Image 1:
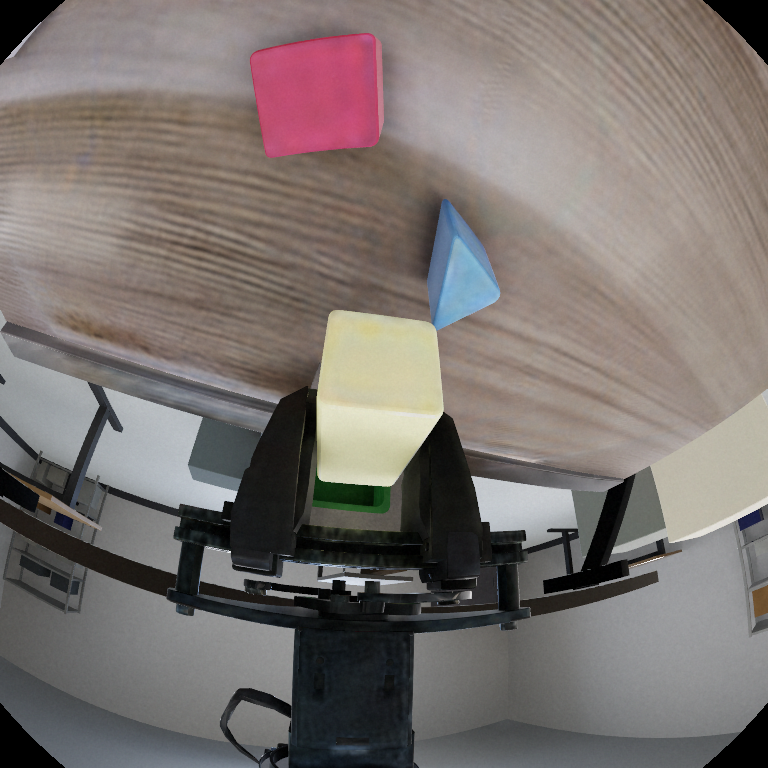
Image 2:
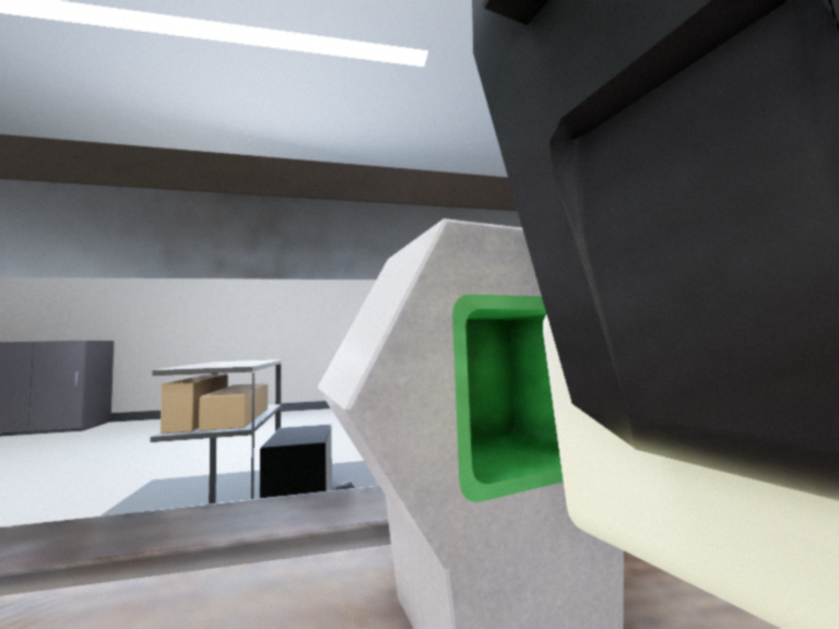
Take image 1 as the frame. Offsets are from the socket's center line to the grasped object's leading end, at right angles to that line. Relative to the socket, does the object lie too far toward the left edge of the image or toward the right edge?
It lies too far toward the right edge.

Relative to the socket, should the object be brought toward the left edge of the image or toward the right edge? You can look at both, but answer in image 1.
It should be brought toward the left edge.

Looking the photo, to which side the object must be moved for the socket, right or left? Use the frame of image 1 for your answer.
Left

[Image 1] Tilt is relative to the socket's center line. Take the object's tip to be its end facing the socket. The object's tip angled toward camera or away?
away
